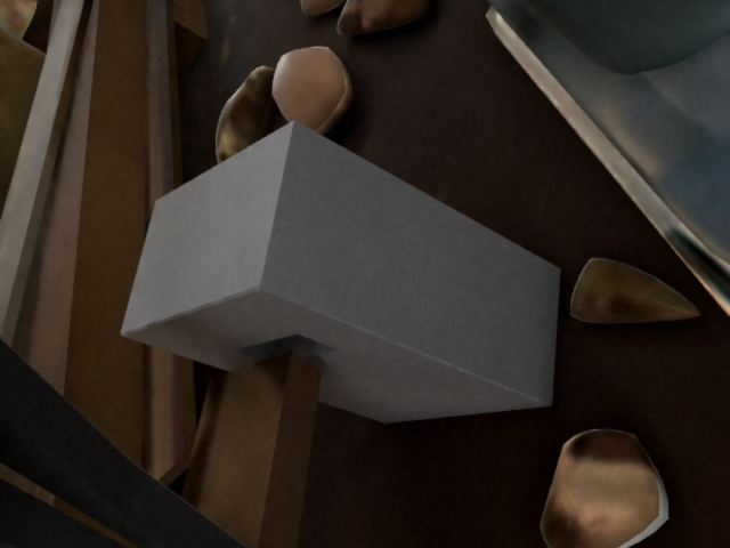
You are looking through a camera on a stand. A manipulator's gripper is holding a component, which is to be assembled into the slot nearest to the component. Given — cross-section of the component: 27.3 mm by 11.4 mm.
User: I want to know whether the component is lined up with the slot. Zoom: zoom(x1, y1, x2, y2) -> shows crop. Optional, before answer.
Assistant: zoom(160, 248, 460, 548)
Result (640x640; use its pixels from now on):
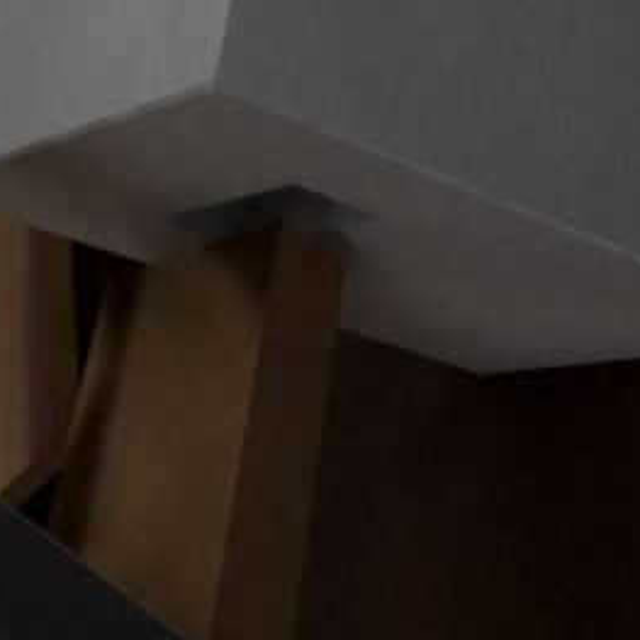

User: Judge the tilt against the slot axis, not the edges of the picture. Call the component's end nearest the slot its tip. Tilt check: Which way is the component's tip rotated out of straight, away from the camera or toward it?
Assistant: The tip is rotated 17° away from the camera.

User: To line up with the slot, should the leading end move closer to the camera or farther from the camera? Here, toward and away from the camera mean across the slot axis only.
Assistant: closer

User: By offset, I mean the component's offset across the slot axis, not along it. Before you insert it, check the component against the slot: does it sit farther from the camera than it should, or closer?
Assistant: Farther

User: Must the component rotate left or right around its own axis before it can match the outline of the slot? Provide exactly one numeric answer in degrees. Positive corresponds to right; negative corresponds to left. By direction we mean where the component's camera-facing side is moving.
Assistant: -11

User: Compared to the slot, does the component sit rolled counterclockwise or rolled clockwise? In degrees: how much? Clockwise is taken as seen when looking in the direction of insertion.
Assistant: 11° clockwise

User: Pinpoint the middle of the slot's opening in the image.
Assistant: (265, 218)

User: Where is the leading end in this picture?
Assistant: (224, 272)

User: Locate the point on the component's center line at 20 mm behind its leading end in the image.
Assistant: (194, 428)

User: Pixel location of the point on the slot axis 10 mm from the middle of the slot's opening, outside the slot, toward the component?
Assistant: (249, 302)

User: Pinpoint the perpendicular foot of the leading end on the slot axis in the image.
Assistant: (256, 268)

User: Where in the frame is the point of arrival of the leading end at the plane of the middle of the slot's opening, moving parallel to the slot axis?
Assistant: (234, 222)
